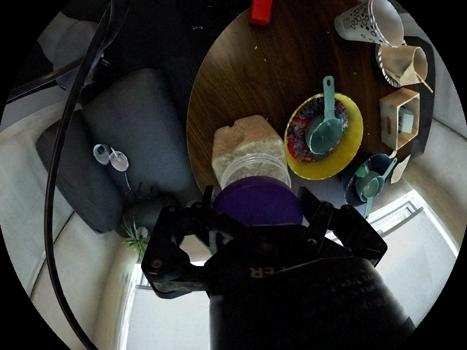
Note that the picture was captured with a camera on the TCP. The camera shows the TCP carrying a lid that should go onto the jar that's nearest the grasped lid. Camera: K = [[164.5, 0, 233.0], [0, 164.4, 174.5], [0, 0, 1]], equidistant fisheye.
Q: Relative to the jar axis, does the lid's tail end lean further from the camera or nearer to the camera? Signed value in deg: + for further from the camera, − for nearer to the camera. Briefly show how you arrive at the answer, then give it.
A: If it were straight, the lid would be seen about 51° from end-on
It's seen about 37° from end-on
Its tail end leans 51 - 37 = 14° nearer to the camera, so its leading end points further from the camera
So: -14
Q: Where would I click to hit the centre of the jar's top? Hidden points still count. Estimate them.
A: (257, 192)
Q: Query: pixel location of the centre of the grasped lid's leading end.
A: (255, 219)
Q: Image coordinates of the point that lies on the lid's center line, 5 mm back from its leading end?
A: (256, 221)
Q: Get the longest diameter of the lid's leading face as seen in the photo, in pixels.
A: 90
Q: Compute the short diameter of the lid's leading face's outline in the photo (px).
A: 73
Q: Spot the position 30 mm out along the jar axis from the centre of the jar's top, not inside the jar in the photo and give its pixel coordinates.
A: (262, 210)
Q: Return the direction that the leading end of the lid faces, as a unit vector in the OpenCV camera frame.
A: [-0.03, -0.36, 0.93]
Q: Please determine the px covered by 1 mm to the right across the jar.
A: 0.8
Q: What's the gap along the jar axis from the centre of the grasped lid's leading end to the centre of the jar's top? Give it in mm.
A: 41.7 mm
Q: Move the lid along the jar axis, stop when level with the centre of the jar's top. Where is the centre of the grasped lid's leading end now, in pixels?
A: (250, 192)
